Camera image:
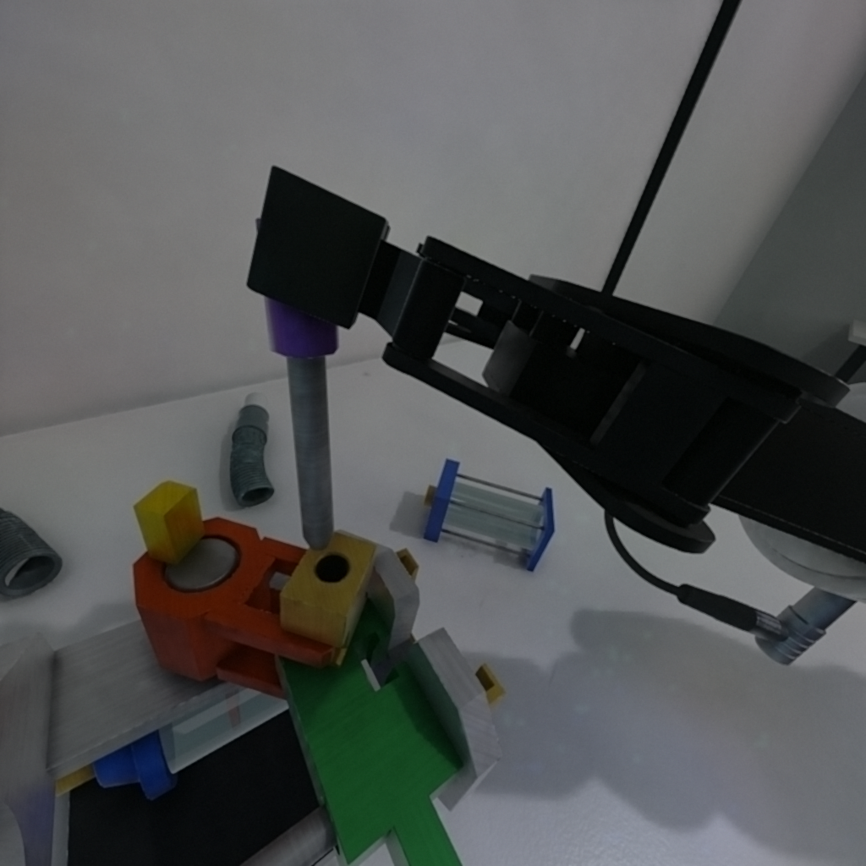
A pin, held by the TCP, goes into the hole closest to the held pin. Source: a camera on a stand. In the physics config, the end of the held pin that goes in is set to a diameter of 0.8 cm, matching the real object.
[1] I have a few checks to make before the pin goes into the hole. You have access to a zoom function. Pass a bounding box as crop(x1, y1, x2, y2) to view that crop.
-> crop(230, 430, 400, 600)
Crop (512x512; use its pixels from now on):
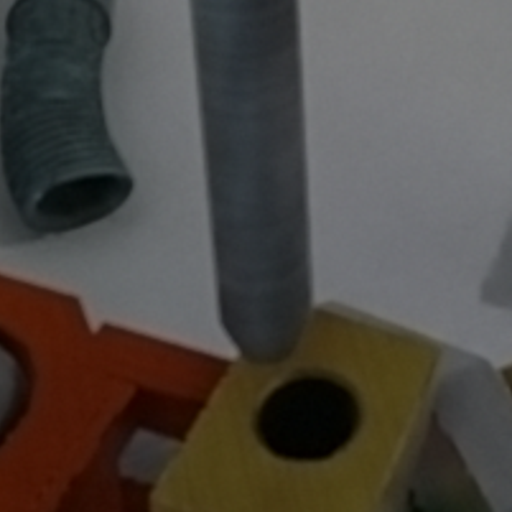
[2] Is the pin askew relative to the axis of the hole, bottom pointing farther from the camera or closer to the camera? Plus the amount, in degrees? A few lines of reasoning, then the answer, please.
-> If it were straight, the pin would be seen about 39° from end-on
It's seen about 50° from end-on
Its top leans 50 - 39 = 11° farther from the camera, so its bottom points closer to the camera
Answer: 11° closer
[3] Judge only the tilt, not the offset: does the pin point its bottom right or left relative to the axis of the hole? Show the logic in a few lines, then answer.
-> Bottom at x=269, y=347
30 mm back along its center line: x=248, y=44
If it were straight, that would be at x=278, y=83
The difference has a component of 34.9 px left
At about 13.72 px/mm, that's 34.9 / 13.72 = 2.5 mm
Its top leans asin(2.5 / 30) = 5° that way, so its bottom points right
Answer: right
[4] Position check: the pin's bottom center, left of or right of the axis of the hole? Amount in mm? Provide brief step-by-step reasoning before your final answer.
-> Bottom at x=269, y=347, hole at x=310, y=414
Gap along the axis ≈ 7.6 mm
Pushed straight in, it lands at x=267, y=400
Its miss has a component of 43.8 px left
Scale that way ≈ 11.27 px/mm
Offset = 43.8 / 11.27 = 3.9 mm
Answer: 3.9 mm left
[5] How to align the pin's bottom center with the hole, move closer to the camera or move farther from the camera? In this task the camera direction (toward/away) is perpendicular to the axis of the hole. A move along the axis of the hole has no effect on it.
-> closer
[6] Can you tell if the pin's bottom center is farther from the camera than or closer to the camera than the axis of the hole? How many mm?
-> 1.7 mm farther
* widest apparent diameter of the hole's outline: 100 px
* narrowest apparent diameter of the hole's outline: 82 px
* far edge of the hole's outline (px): x=311, y=374
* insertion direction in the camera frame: [-0.19, 0.81, 0.55]
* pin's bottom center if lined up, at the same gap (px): x=313, y=361
